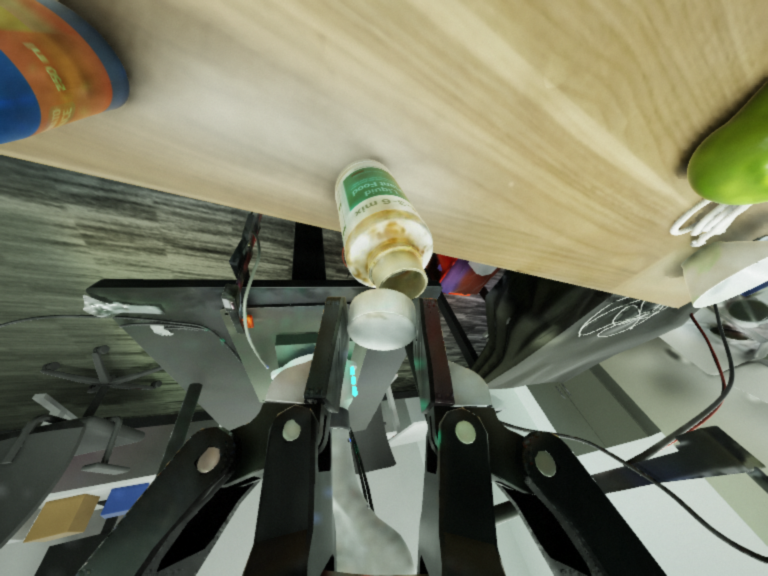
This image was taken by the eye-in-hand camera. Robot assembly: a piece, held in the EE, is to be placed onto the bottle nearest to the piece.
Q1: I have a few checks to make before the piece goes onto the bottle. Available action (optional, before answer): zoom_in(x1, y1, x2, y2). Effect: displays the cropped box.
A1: zoom_in(290, 210, 450, 370)
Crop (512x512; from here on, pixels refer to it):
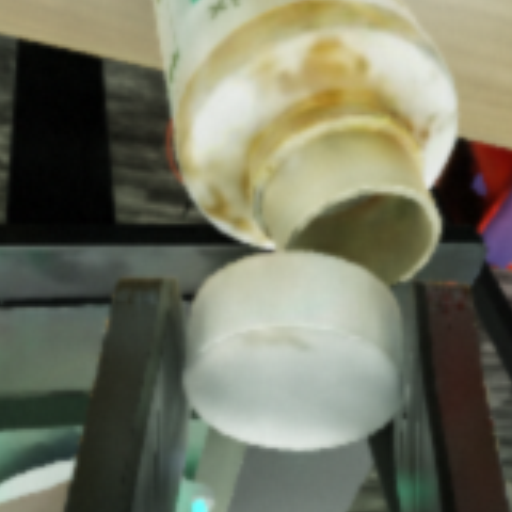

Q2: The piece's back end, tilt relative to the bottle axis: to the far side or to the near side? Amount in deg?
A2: 5° to the near side

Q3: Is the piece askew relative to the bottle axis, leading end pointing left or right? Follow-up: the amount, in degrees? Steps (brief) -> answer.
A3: Leading end at (296, 321)
10 mm back along its center line: (293, 387)
If it were straight, that would be at (314, 386)
The difference has a component of 20.3 px left
At about 8.32 px/mm, that's 20.3 / 8.32 = 2.4 mm
Its back end leans asin(2.4 / 10) = 14° that way, so its leading end points right
=> 14° right

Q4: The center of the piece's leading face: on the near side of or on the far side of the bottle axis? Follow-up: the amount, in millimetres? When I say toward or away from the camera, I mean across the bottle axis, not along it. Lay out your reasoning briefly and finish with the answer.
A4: Leading end at (296, 321), bottle at (362, 249)
Gap along the axis ≈ 4.4 mm
Pushed straight on, it lands at (288, 296)
Its miss has a component of 20.2 px to the far side
Scale that way ≈ 4.85 px/mm
Offset = 20.2 / 4.85 = 4.2 mm
=> 4.2 mm to the far side

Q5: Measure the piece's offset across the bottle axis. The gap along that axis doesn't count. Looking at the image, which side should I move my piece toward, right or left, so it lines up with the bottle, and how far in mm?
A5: Right, 11.2 mm

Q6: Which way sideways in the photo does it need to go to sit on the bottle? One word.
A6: right
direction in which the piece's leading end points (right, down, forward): [0.03, -0.71, 0.70]
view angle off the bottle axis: 50°
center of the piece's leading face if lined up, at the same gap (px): (372, 274)
